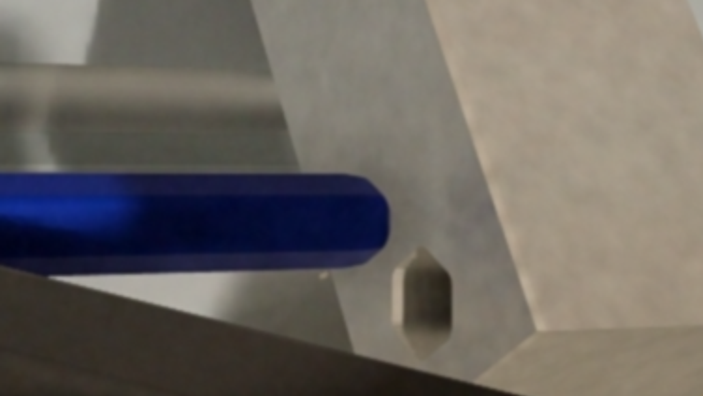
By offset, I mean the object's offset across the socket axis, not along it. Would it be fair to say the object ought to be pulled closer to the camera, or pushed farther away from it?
pushed
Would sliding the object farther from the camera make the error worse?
No
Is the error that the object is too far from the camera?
No
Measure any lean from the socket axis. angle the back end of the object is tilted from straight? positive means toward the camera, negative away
+2°
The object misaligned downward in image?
No
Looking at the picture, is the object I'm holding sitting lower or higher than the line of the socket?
higher
